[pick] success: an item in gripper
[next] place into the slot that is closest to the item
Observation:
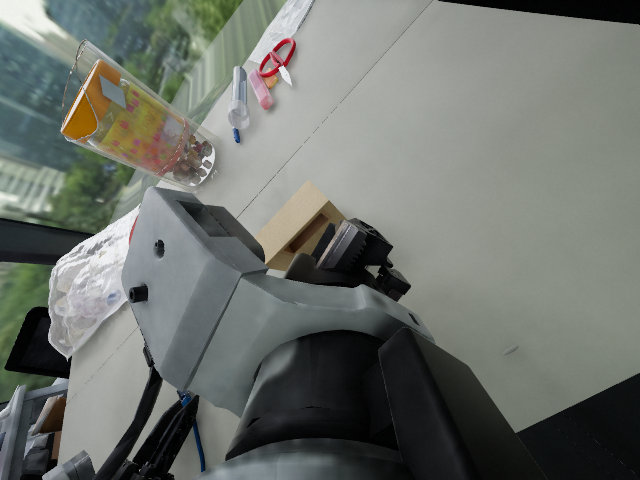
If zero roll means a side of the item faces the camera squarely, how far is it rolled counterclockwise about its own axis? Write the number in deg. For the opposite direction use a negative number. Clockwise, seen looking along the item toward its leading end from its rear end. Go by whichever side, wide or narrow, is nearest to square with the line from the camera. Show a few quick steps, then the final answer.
Across its leading end, its midline runs from [305, 273] to [334, 223]
Square to the camera, that would run from [299, 273] to [338, 226]
So it's rolled about 21° counterclockwise
Final answer: 21
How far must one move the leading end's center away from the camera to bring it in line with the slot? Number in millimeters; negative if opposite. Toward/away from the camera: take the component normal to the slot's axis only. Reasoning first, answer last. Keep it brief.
Leading end at [319, 249], slot at [306, 234]
Gap along the axis ≈ 33.2 mm
Pushed straight in, it lands at [301, 226]
Its miss has a component of 9.8 px toward the camera
Scale that way ≈ 0.54 px/mm
Offset = 9.8 / 0.54 = 18.1 mm
Final answer: 18.1
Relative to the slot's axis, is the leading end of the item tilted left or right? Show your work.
Leading end at [319, 249]
10 mm back along its center line: [327, 255]
If it were straight, that would be at [325, 257]
The difference has a component of 2.3 px right
At about 1.12 px/mm, that's 2.3 / 1.12 = 2.1 mm
Its rear end leans asin(2.1 / 10) = 12° that way, so its leading end points left
Final answer: Left
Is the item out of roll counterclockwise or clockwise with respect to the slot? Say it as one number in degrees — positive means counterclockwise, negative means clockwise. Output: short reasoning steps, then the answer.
Across its leading end, its midline runs from [305, 273] to [334, 223]
Matched to the slot, that would run from [301, 273] to [337, 224]
So it's rolled about 13° counterclockwise
Final answer: 13
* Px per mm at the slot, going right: 0.9
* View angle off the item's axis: 67 degrees
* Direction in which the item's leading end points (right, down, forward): [-0.71, -0.56, 0.42]
